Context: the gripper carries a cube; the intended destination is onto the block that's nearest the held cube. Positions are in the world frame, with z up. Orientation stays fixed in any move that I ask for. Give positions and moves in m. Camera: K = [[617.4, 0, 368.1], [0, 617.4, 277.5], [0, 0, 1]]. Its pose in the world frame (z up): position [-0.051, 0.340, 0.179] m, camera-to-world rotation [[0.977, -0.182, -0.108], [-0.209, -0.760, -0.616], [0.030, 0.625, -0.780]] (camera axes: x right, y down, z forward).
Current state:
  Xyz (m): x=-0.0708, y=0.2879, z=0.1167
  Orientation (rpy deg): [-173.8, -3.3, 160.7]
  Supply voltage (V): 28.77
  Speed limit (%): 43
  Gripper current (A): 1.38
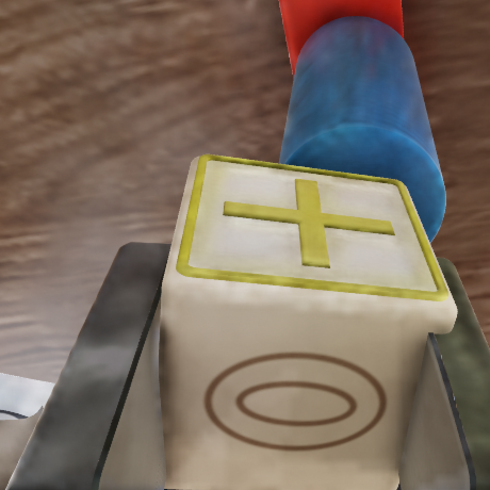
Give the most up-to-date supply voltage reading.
28.77 V
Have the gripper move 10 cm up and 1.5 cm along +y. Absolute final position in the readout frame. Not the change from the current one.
x=-0.0708, y=0.3029, z=0.2167
